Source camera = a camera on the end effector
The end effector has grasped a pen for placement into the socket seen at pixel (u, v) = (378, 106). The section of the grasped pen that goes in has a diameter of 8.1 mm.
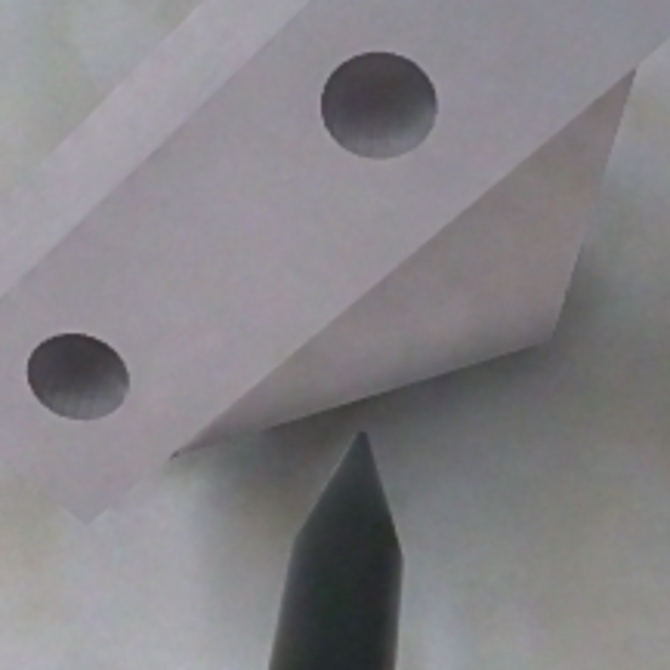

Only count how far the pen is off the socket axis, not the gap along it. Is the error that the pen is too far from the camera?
Yes
